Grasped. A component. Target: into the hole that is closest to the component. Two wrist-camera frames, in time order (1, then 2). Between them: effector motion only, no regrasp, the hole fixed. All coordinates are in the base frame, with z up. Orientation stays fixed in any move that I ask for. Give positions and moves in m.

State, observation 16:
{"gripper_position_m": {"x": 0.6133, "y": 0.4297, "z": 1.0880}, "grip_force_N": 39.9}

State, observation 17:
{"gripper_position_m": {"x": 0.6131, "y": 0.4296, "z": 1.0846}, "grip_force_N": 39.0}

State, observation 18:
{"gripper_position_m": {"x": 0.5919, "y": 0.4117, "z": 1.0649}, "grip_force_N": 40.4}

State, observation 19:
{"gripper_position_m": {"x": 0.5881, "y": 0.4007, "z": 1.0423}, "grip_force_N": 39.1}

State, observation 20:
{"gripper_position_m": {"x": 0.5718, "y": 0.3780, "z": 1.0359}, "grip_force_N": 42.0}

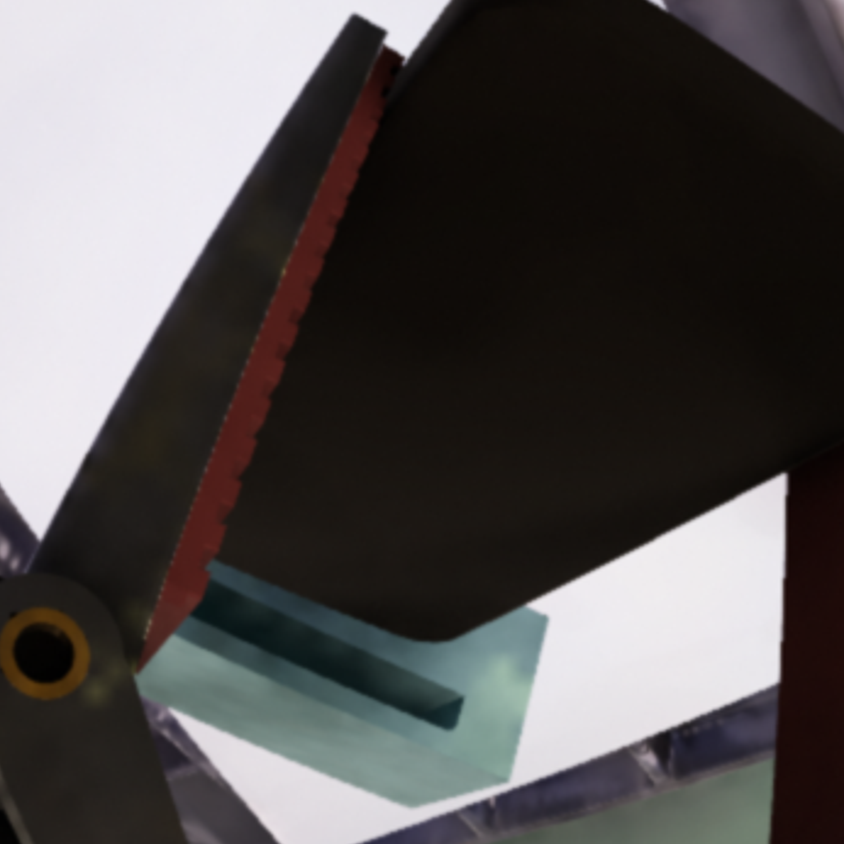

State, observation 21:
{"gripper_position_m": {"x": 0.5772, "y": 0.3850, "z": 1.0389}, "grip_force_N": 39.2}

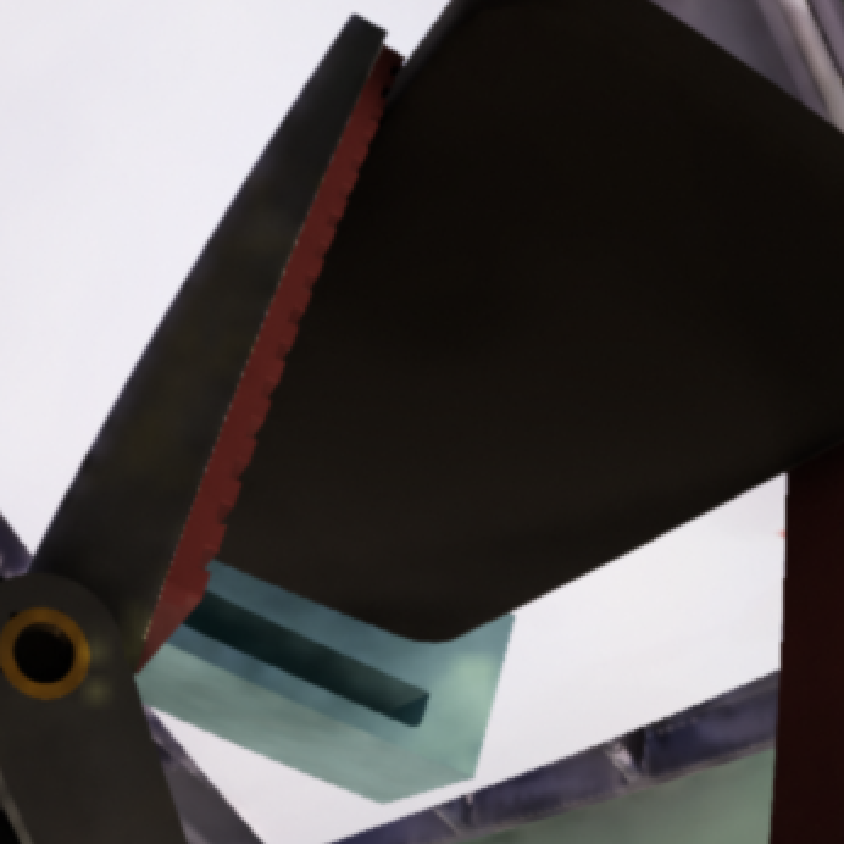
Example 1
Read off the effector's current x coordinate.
0.5772 m
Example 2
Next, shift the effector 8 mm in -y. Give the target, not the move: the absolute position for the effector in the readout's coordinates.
{"x": 0.5772, "y": 0.3770, "z": 1.0389}
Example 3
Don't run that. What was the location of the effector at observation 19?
{"x": 0.5881, "y": 0.4007, "z": 1.0423}
